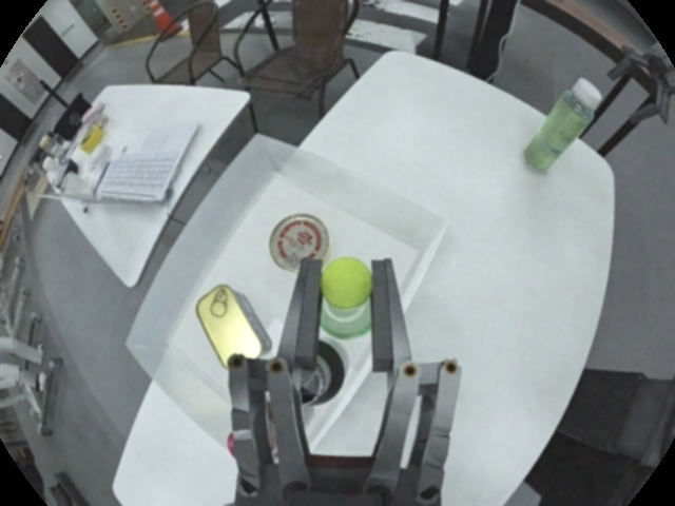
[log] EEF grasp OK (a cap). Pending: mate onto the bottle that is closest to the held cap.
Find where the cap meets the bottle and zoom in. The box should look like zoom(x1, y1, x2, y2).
zoom(290, 230, 400, 340)
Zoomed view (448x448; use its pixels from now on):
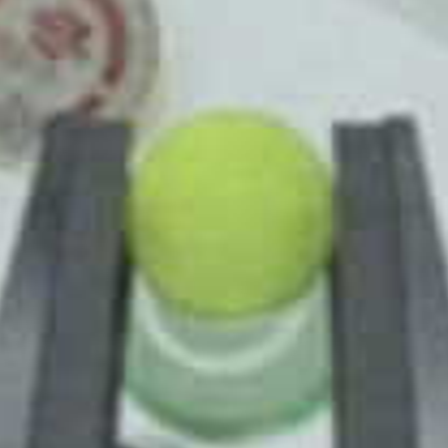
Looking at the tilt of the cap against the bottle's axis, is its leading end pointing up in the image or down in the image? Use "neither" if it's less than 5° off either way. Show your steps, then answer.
Leading end at [232, 226]
10 mm back along its center line: [230, 215]
If it were straight, that would be at [226, 215]
The difference has a component of 0.1 px down in the image
At about 7.03 px/mm, that's 0.1 / 7.03 = 0.0 mm
Its top leans asin(0.0 / 10) = 0° that way
Answer: neither
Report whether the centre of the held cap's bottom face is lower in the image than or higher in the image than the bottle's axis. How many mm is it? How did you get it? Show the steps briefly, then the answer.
Leading end at [232, 226], bottle at [217, 279]
Gap along the axis ≈ 18.7 mm
Pushed straight on, it lands at [240, 243]
Its miss has a component of 35.6 px up in the image
Scale that way ≈ 5.96 px/mm
Offset = 35.6 / 5.96 = 6.0 mm
Answer: 6.0 mm higher
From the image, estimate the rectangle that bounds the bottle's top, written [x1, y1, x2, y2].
[139, 204, 294, 355]
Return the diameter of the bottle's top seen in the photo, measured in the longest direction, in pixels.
156
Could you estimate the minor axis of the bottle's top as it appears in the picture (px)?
151
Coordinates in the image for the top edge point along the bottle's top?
[216, 203]
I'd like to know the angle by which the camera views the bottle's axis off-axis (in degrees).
8
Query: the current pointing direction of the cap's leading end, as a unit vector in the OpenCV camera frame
[0.05, 0.27, 0.96]
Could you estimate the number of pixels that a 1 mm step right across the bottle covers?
6.1
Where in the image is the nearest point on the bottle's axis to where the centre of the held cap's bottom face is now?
[205, 266]
